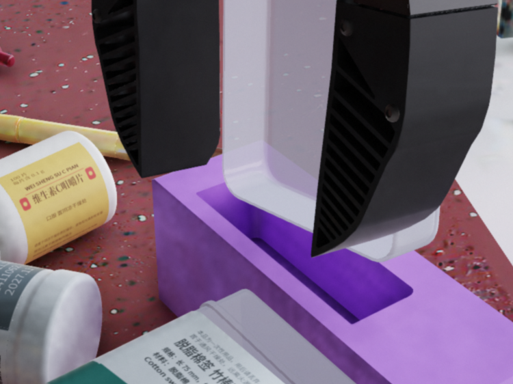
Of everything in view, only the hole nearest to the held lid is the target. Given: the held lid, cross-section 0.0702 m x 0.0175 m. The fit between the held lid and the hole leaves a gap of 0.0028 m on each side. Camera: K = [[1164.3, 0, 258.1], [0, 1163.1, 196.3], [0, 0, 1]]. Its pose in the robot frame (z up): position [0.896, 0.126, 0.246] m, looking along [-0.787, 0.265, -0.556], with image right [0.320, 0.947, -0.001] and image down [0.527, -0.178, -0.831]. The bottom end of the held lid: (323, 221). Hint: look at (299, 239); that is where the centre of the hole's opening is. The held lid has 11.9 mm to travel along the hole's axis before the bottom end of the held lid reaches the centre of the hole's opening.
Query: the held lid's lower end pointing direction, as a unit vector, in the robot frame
[0.20, -0.09, -0.98]
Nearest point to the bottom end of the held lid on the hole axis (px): (300, 205)
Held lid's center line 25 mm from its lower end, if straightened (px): (326, 143)

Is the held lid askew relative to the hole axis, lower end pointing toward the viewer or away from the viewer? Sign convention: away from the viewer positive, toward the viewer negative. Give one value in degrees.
-13

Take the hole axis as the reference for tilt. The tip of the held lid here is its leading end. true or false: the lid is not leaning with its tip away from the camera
true
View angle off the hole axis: 54°
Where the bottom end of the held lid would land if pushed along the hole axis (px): (322, 255)
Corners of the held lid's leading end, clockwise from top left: (228, 194), (273, 182), (429, 250), (383, 266)

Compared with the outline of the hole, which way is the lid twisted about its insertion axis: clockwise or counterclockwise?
It's twisted counterclockwise.
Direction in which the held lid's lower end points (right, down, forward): [-0.02, 0.93, 0.36]

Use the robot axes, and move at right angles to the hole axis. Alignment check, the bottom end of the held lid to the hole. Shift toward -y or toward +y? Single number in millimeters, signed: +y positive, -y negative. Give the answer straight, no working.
-3

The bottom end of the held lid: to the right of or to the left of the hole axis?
Right

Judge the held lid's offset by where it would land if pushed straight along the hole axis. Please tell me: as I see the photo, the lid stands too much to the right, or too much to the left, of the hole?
Too much to the right
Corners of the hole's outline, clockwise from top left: (194, 193), (257, 169), (418, 292), (351, 324)

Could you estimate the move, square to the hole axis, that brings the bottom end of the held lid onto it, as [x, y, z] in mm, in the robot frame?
[-9.1, -3.4, 0.0]

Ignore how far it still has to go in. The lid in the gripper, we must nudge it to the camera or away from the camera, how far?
Away from the camera, 7 mm.

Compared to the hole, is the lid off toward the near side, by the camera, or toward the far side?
Toward the near side, 7 mm.
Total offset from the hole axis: 10 mm
